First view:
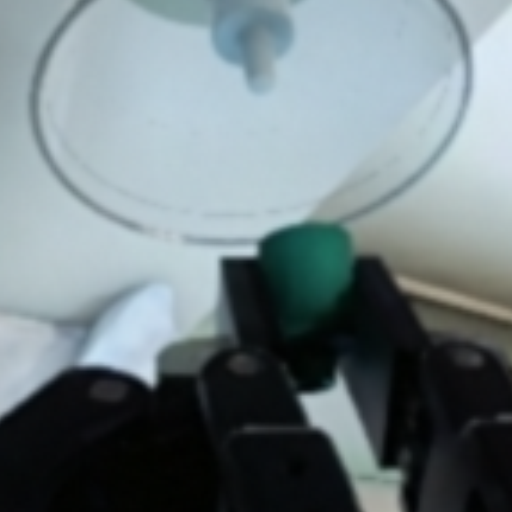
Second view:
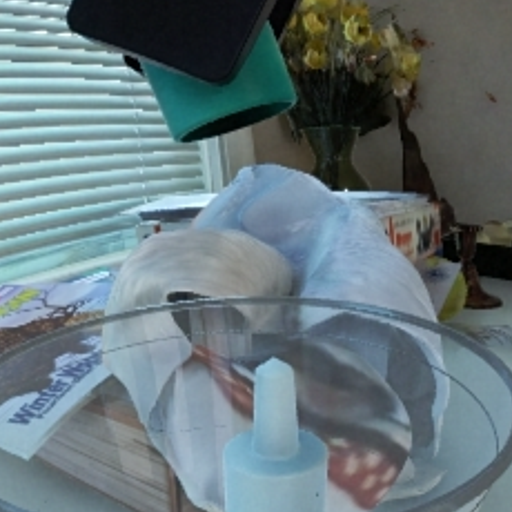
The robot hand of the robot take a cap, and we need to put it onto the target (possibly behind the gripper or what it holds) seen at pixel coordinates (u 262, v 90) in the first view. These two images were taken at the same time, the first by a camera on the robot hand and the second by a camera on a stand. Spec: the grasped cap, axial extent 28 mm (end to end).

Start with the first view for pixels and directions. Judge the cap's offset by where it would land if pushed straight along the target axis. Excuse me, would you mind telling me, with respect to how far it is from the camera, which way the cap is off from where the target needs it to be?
Too far from the camera
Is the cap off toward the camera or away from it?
away
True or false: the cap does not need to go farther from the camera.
True
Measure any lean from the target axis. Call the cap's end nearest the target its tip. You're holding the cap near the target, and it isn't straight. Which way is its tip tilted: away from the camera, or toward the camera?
toward
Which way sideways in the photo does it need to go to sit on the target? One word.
left
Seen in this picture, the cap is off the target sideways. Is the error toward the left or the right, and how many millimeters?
Toward the right, 3 mm
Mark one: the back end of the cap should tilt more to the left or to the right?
right
